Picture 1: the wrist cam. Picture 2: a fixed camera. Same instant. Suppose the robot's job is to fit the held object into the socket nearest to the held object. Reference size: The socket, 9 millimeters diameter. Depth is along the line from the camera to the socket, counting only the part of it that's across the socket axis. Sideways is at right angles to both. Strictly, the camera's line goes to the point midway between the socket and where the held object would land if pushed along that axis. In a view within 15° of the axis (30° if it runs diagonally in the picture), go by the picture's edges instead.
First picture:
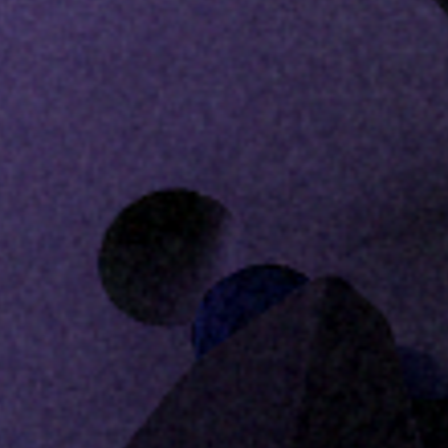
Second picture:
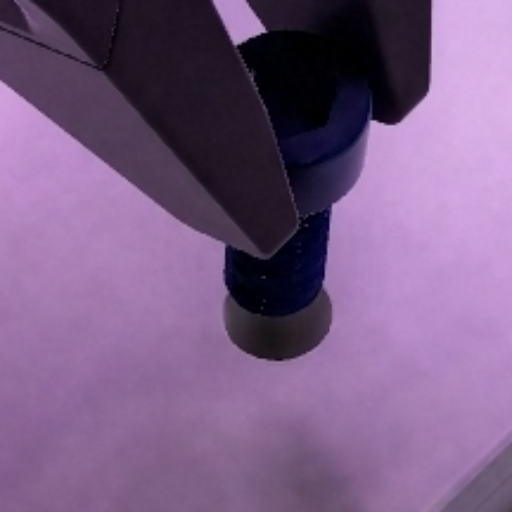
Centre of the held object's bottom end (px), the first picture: [257, 326]
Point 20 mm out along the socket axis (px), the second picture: [273, 179]
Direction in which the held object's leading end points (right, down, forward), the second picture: [-0.08, 0.49, 0.87]
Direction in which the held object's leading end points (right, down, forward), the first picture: [-0.24, -0.23, 0.94]
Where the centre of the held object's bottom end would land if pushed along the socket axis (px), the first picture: [221, 261]
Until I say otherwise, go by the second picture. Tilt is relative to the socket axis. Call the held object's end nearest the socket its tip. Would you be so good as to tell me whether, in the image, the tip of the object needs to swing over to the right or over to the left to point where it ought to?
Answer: It needs to swing 4° over to the right.
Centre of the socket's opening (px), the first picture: [173, 259]
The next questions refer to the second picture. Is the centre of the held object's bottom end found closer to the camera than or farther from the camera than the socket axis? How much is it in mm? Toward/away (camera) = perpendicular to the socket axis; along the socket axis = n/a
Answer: Closer, 3.1 mm
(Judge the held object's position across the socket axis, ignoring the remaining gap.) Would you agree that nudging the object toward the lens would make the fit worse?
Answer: Yes
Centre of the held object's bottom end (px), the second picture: [273, 276]
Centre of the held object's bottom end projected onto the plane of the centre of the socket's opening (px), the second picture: [275, 344]
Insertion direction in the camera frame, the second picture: [0.00, 0.55, 0.84]
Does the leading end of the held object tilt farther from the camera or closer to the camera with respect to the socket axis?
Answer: Farther
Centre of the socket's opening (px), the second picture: [277, 313]
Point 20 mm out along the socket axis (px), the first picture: [239, 392]
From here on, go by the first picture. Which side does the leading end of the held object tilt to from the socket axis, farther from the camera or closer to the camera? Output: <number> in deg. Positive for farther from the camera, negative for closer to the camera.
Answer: 2
